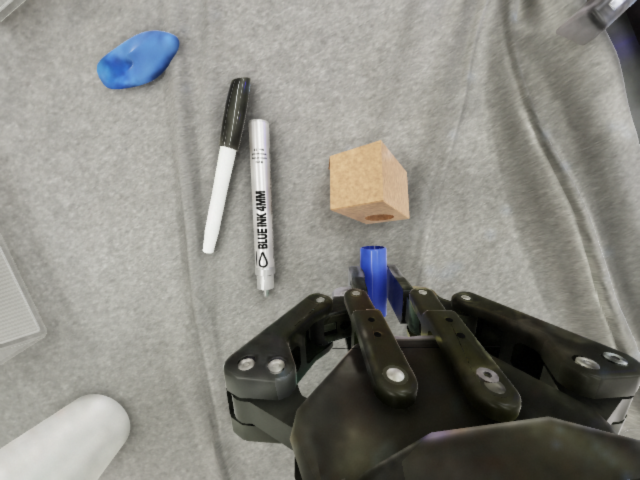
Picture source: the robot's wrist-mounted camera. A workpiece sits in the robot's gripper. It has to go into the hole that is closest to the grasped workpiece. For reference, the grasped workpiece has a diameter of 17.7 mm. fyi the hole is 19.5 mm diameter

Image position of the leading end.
(373, 247)
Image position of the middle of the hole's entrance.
(379, 217)
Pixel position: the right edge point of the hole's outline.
(394, 216)
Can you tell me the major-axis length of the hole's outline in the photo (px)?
29
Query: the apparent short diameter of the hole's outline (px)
6
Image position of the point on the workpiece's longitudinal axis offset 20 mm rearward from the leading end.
(373, 276)
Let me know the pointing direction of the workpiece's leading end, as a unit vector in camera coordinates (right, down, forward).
[-0.04, -0.99, -0.11]
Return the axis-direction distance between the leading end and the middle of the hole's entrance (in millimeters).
20.4
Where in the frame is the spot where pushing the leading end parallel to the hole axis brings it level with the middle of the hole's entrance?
(371, 217)
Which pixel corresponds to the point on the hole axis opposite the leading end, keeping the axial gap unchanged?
(380, 247)
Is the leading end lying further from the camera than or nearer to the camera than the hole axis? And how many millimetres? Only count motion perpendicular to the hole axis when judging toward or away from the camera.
Hard to tell from this view: somewhere between 7.0 mm nearer and 7.0 mm further. A closer look or another angle would help.
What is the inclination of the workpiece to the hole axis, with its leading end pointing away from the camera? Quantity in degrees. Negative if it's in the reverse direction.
-14
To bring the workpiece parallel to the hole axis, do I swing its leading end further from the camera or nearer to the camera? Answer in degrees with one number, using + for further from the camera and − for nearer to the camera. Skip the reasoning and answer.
14
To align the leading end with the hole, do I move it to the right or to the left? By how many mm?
4.8 mm right
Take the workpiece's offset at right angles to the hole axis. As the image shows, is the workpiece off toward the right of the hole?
No
